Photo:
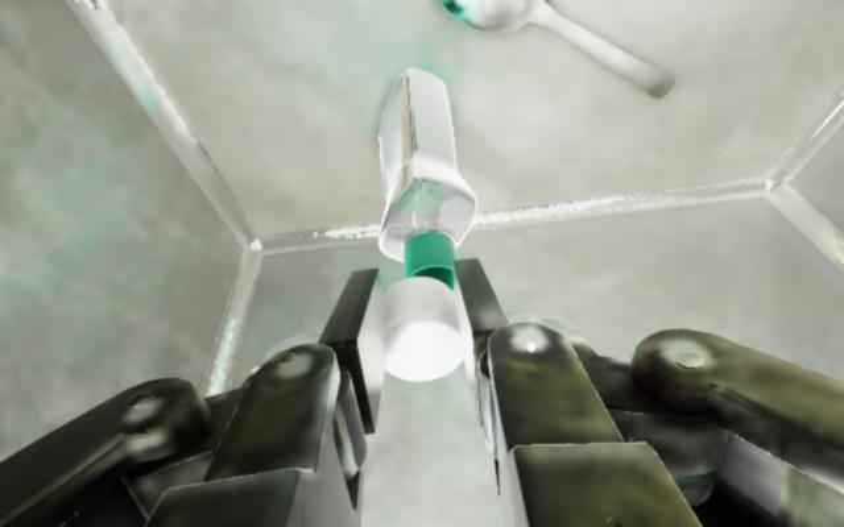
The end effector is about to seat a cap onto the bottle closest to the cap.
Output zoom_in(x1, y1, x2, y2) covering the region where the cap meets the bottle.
zoom_in(290, 130, 560, 400)
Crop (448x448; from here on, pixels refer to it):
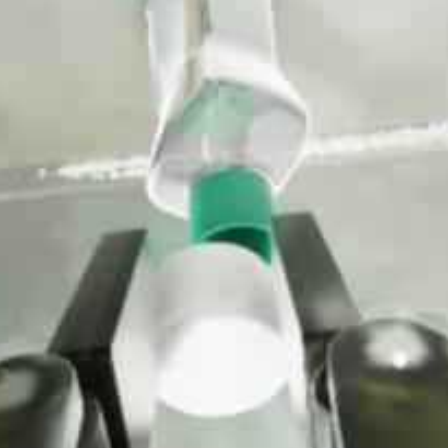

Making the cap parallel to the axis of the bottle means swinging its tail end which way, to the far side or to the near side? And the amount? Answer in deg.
17° to the far side

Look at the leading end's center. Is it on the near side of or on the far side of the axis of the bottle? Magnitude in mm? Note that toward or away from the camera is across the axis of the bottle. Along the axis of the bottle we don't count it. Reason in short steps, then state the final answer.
Leading end at (211, 294), bottle at (237, 252)
Gap along the axis ≈ 17.7 mm
Pushed straight on, it lands at (204, 218)
Its miss has a component of 37.1 px to the near side
Scale that way ≈ 2.88 px/mm
Offset = 37.1 / 2.88 = 12.9 mm
Answer: 12.9 mm to the near side

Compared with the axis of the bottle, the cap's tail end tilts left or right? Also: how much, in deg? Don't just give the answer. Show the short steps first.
Leading end at (211, 294)
10 mm back along its center line: (216, 333)
If it were straight, that would be at (216, 344)
The difference has a component of 1.6 px right
At about 5.91 px/mm, that's 1.6 / 5.91 = 0.3 mm
Its tail end leans asin(0.3 / 10) = 2° that way, so its leading end points left
Answer: 2° right
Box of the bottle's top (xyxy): [191, 223, 283, 277]
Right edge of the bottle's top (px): (284, 246)
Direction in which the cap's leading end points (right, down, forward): [-0.09, -0.56, 0.82]
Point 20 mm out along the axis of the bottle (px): (248, 334)
